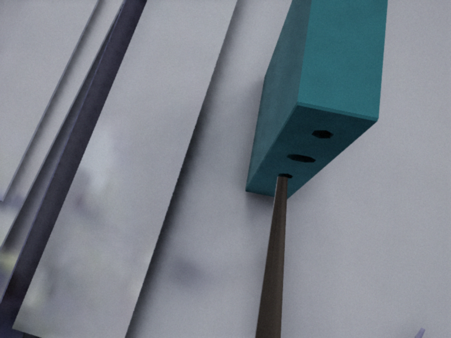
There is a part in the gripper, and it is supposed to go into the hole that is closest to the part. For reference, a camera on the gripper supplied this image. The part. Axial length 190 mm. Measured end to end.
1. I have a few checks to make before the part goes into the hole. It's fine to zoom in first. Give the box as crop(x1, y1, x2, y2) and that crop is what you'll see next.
crop(160, 70, 400, 310)
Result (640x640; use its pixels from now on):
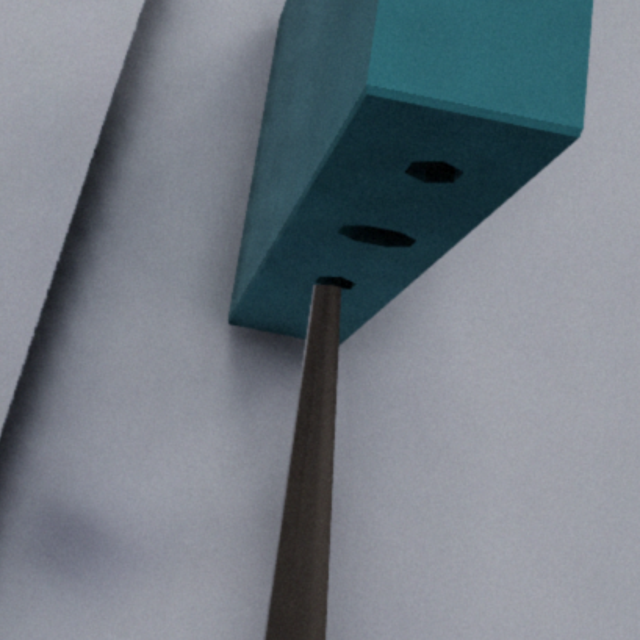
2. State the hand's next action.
Swing the part's rear end 3° left and 12° to the near side, pivoting on its leading end. Move the part 0.4 cm right and 0.4 cm to the far side. Then slide it straight in.
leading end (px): (327, 286)
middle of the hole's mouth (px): (376, 236)
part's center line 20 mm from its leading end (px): (305, 520)
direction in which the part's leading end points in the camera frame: [0.10, -0.99, 0.08]
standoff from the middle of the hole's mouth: 0.6 cm
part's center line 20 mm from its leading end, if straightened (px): (293, 520)
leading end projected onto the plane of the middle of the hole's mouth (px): (337, 216)
